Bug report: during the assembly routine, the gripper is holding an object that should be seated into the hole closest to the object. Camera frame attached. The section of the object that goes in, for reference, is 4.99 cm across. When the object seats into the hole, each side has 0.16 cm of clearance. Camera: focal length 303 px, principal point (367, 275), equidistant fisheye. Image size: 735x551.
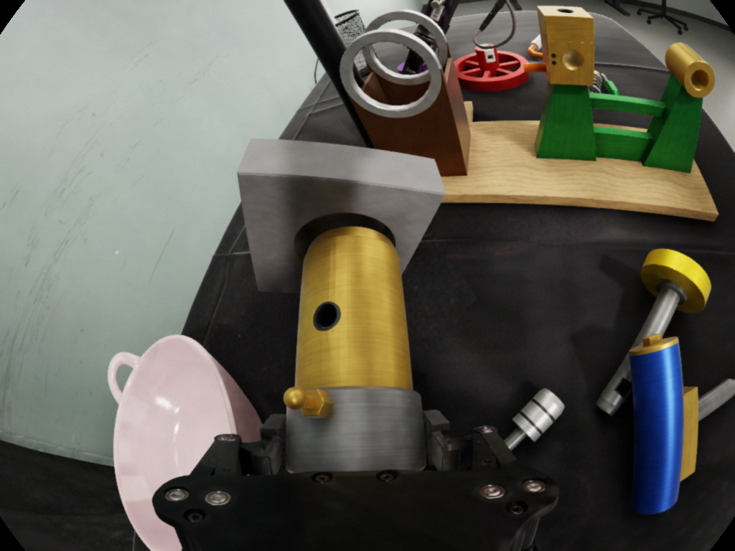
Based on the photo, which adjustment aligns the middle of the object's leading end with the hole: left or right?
Left

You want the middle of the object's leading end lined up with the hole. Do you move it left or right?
Left

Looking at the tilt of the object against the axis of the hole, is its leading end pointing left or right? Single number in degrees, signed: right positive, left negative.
1

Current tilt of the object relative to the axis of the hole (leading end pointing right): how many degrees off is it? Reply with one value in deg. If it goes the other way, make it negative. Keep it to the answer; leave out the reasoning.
1

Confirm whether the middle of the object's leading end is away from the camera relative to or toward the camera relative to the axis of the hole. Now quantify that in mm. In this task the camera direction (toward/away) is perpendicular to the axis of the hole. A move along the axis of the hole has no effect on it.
Away, 5.1 mm

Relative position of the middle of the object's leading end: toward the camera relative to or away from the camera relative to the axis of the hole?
Away
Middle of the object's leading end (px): (351, 255)
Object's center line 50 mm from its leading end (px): (352, 344)
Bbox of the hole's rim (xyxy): [293, 212, 395, 274]
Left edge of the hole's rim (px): (294, 249)
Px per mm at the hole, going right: 1.9
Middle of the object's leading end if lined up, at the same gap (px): (344, 249)
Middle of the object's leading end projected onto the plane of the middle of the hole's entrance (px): (351, 253)
